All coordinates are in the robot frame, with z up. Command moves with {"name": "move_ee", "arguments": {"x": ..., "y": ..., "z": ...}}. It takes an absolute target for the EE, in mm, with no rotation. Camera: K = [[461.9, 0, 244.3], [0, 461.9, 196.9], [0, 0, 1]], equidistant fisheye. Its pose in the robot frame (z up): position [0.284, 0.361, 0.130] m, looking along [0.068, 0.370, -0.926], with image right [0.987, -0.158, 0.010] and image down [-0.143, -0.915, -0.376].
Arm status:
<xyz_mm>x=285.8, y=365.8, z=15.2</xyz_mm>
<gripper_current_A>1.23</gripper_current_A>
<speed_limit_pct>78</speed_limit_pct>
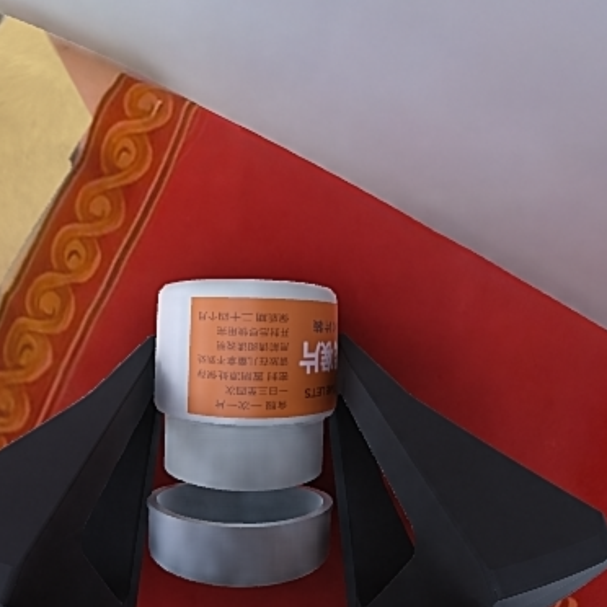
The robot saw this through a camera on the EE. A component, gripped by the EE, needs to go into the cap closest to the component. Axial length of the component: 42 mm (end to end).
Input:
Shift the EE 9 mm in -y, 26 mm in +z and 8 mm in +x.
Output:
{"name": "move_ee", "arguments": {"x": 293.8, "y": 356.8, "z": 41.2}}
